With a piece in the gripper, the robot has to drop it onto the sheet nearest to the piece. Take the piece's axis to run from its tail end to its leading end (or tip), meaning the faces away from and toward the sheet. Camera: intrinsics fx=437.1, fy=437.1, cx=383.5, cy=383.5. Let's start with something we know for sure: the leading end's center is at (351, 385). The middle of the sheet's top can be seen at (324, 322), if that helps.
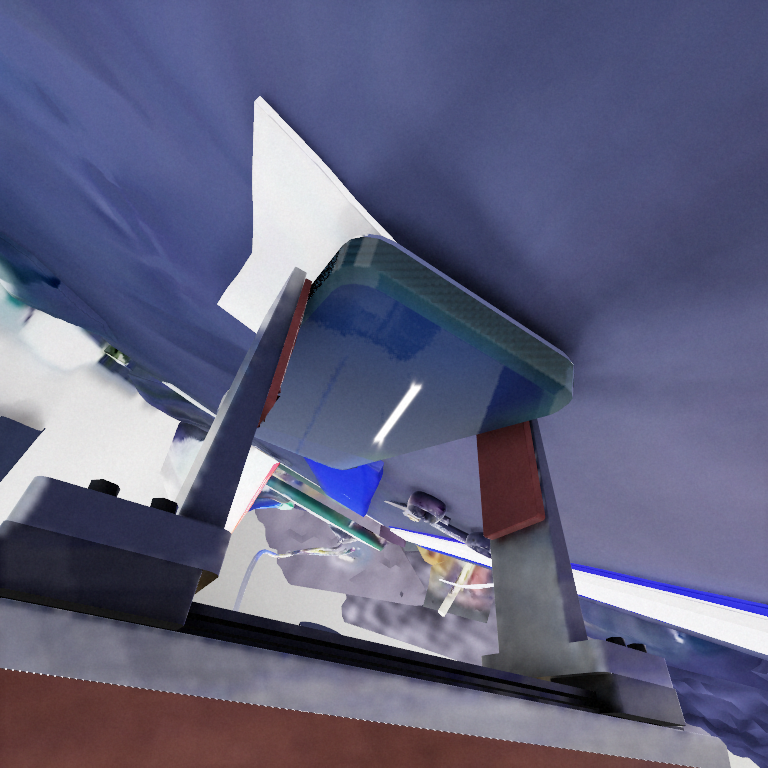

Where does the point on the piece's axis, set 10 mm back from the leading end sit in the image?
(344, 407)

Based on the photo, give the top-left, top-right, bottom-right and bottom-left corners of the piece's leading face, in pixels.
(363, 217), (587, 365), (347, 449), (222, 396)

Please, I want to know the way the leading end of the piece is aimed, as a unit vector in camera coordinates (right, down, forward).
[0.25, -0.87, 0.44]

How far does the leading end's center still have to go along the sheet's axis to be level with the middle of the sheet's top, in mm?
22 mm

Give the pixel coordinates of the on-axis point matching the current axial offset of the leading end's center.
(297, 361)

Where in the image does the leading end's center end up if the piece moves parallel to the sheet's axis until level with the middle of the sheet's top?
(378, 343)

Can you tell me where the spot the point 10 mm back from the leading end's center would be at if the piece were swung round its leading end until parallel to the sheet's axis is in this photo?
(339, 405)

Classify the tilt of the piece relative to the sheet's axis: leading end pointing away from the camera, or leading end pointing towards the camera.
away

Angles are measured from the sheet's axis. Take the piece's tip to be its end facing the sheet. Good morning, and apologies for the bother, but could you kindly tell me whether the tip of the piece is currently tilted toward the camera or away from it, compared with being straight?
Away

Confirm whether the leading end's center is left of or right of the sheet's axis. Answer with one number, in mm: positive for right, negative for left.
24

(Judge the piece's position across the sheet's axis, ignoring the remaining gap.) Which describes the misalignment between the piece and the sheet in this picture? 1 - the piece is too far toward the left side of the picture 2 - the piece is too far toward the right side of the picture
2

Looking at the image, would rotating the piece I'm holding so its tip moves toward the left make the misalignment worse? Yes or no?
Yes

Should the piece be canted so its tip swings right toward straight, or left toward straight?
Right

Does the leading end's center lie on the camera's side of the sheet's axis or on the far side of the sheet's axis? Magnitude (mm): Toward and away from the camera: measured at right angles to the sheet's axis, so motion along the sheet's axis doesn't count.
camera's side, 14 mm

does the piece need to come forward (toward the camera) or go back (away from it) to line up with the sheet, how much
back, 14 mm
